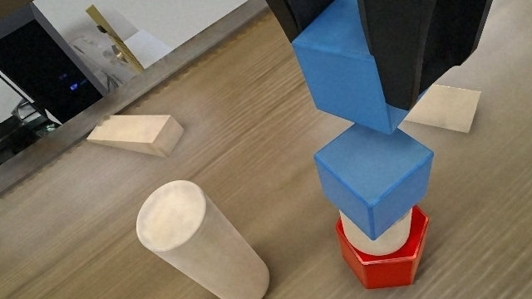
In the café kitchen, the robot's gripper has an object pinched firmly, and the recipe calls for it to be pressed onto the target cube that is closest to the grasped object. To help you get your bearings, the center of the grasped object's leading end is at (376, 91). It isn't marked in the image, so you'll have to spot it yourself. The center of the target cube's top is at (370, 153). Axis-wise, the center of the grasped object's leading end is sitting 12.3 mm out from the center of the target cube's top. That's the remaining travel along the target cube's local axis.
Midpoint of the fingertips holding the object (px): (372, 63)
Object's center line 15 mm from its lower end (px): (369, 55)
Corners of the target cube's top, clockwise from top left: (310, 155), (371, 108), (437, 152), (369, 208)
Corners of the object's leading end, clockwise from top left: (365, 54), (444, 70), (391, 137), (315, 109)
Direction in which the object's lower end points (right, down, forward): [0.37, 0.61, 0.70]
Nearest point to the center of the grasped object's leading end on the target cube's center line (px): (369, 130)
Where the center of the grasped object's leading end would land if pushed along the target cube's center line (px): (377, 115)
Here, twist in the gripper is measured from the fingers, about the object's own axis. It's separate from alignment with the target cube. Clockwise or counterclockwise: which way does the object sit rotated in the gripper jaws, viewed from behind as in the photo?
Counterclockwise
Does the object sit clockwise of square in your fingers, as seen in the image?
No
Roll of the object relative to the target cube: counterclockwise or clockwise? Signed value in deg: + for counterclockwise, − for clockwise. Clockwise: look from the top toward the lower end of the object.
11.9
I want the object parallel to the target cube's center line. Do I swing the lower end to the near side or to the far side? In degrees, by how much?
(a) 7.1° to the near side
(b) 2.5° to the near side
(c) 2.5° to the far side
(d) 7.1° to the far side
c
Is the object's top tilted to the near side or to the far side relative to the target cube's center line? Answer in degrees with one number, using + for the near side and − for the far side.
-2.5
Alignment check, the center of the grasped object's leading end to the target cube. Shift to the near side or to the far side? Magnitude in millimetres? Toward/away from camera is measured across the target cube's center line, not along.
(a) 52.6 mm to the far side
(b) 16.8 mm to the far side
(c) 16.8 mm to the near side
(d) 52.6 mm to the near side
c
